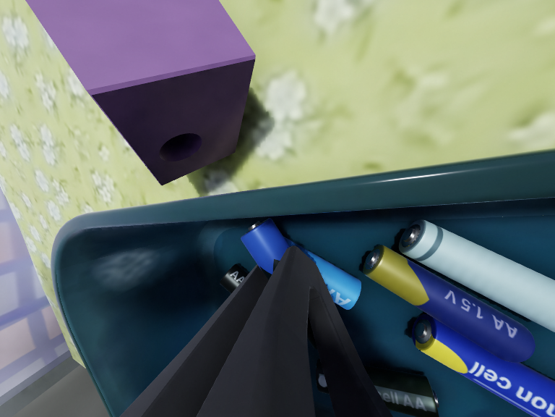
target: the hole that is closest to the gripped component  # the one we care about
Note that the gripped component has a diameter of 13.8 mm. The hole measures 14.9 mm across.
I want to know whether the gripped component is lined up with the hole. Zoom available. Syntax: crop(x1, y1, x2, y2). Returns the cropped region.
crop(120, 80, 340, 300)
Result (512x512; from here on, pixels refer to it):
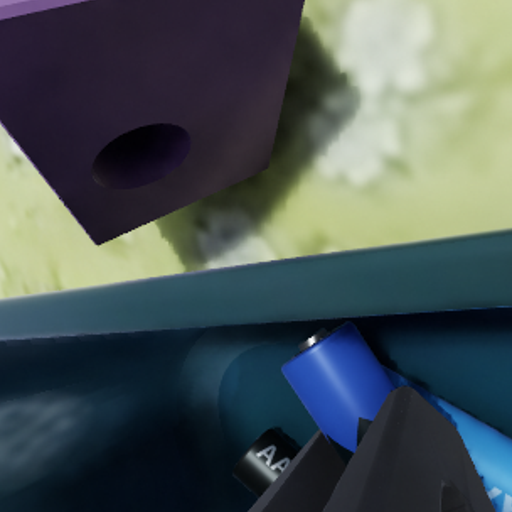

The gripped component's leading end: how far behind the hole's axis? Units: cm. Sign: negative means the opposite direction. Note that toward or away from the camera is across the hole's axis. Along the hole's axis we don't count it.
0.48

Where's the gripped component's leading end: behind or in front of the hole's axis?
Behind

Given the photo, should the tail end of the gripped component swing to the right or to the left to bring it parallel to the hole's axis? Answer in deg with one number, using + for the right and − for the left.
0
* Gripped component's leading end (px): (310, 335)
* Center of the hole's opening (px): (144, 158)
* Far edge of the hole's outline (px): (160, 178)
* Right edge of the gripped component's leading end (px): (342, 314)
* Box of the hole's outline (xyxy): [91, 123, 190, 189]
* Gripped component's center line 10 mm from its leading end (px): (344, 386)
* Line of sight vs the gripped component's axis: 89 deg
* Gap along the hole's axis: 3.58 cm
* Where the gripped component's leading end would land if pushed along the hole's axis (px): (188, 154)
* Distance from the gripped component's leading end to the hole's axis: 0.77 cm
